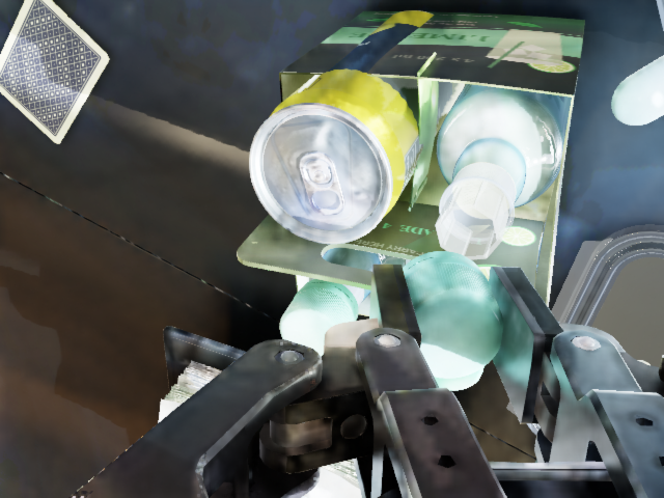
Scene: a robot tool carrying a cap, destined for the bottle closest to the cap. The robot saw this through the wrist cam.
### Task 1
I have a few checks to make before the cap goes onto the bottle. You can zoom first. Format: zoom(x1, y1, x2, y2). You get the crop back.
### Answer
zoom(350, 140, 590, 380)
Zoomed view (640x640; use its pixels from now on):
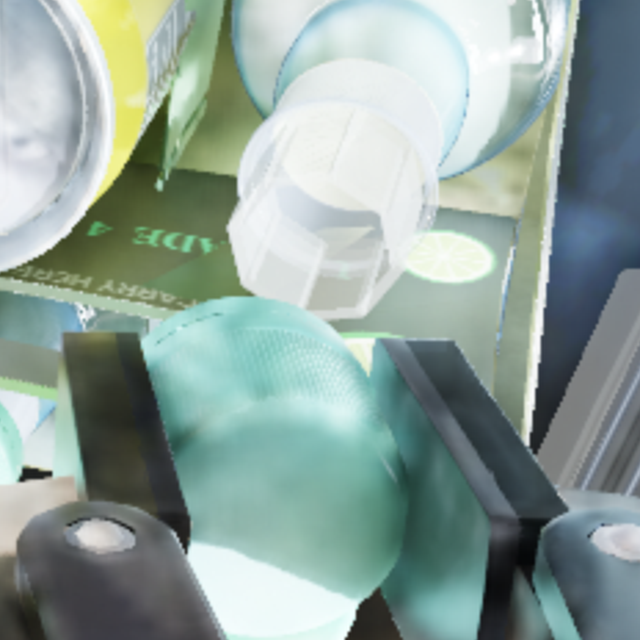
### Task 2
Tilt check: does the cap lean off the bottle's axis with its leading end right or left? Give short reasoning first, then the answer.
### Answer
Leading end at (236, 409)
20 mm back along its center line: (271, 519)
If it were straight, that would be at (189, 533)
The difference has a component of 72.0 px right
At about 11.42 px/mm, that's 72.0 / 11.42 = 6.3 mm
Its tail end leans asin(6.3 / 20) = 18° that way, so its leading end points left
Final answer: left
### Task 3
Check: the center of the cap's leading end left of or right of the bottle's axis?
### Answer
left
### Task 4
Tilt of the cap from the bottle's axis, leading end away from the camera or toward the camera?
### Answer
away
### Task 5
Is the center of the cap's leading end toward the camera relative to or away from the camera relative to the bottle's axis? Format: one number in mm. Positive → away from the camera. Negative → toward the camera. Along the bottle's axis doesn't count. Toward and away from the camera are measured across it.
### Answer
-2.4
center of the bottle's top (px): (314, 248)
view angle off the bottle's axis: 31°
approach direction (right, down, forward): [0.34, -0.50, 0.80]
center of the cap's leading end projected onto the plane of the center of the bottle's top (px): (306, 226)
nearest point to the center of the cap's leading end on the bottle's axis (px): (246, 434)
